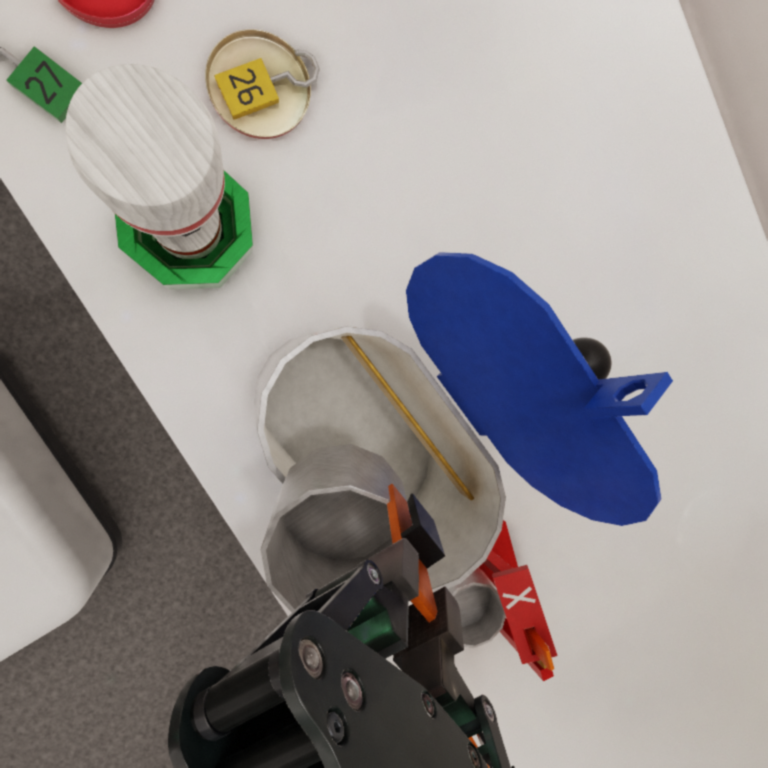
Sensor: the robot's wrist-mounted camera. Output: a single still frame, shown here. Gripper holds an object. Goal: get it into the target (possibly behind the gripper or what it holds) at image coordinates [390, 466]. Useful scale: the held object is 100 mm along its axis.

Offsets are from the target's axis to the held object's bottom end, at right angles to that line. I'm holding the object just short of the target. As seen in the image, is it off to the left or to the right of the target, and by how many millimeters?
To the left, 26.3 mm
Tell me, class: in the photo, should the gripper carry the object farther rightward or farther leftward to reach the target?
It should carry it farther rightward.
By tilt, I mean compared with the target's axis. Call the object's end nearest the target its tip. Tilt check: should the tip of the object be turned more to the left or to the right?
left
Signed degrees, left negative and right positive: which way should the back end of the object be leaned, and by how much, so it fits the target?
+11°
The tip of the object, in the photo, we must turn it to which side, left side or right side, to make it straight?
left
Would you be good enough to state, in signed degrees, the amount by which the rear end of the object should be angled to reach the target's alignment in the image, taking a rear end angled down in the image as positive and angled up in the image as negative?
-8°
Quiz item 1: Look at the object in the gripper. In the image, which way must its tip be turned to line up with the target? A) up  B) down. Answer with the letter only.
B
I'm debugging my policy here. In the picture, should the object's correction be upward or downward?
Upward
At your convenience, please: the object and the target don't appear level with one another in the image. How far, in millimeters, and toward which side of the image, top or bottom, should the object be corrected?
Toward the top, 13.6 mm
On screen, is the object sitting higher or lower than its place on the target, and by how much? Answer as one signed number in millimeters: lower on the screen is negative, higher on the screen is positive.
-13.6 mm
